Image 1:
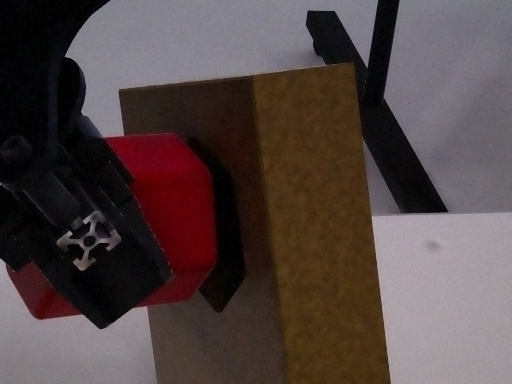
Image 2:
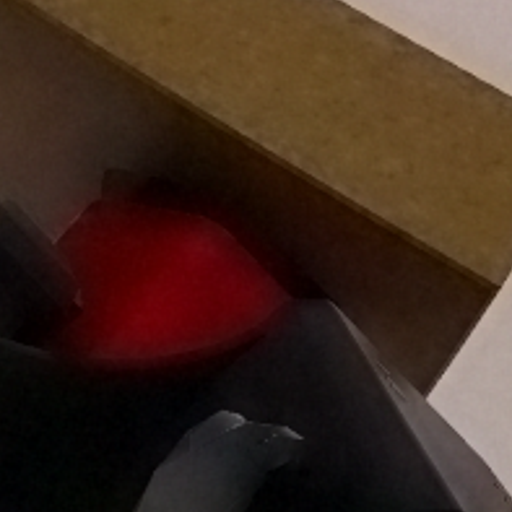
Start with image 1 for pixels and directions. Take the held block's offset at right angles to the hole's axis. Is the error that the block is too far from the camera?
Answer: No
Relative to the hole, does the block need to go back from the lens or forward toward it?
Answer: Back from the lens, 1 mm.
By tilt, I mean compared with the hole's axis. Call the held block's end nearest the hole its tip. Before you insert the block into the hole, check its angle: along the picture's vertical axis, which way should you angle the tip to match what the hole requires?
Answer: Up
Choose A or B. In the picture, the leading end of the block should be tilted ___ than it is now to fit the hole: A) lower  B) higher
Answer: B
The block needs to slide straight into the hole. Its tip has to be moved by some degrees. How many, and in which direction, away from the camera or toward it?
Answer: 2 degrees, toward the camera.
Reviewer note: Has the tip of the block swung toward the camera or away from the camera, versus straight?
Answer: The tip has swung 2° away from the camera.
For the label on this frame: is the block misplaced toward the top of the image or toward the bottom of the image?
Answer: Top
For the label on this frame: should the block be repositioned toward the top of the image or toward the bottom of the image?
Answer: Bottom
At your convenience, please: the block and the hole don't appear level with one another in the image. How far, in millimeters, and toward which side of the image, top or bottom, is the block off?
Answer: Toward the top, 3 mm
